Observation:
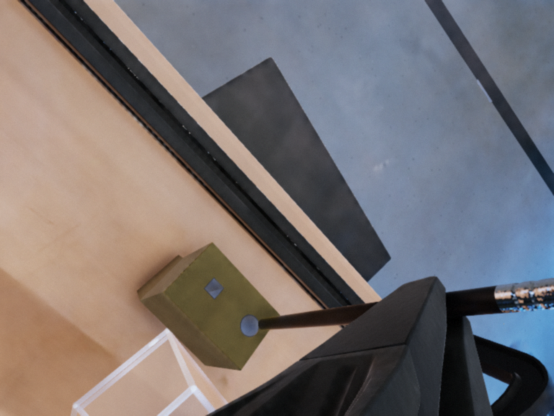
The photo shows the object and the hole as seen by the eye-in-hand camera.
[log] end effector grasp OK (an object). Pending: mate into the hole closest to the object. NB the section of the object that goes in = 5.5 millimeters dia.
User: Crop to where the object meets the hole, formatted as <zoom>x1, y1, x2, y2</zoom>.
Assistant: <zoom>210, 270, 310, 370</zoom>
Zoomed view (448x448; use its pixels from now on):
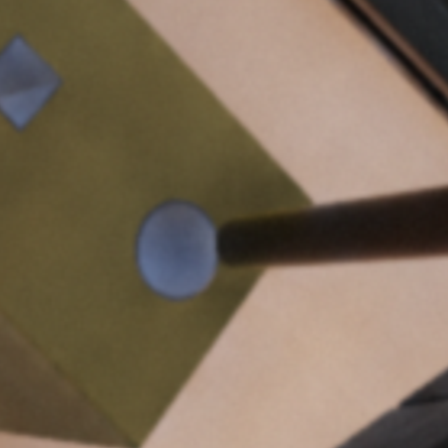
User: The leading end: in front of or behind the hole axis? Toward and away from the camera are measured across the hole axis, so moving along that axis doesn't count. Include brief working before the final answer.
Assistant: Leading end at (230, 244), hole at (177, 249)
Gap along the axis ≈ 7.8 mm
Pushed straight in, it lands at (192, 247)
Its miss has a component of 14.6 px away from the viewer
Scale that way ≈ 8.8 px/mm
Offset = 14.6 / 8.8 = 1.7 mm
So: behind
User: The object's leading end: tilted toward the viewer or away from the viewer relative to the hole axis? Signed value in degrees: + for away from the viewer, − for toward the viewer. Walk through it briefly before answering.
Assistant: Leading end at (230, 244)
30 mm back along its center line: (411, 225)
If it were straight, that would be at (409, 231)
The difference has a component of 3.2 px away from the viewer
At about 9.84 px/mm, that's 3.2 / 9.84 = 0.3 mm
Its tail end leans asin(0.3 / 30) = 1° that way, so its leading end points toward the viewer
So: -1
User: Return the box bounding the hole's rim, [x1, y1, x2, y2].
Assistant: [138, 204, 216, 296]
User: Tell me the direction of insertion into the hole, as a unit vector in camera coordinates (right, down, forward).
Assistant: [-0.53, 0.28, 0.80]
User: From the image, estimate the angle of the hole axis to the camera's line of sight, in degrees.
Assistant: 28°
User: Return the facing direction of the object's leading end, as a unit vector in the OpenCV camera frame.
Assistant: [-0.53, 0.30, 0.79]
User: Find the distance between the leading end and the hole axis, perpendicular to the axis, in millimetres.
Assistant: 1.7 mm
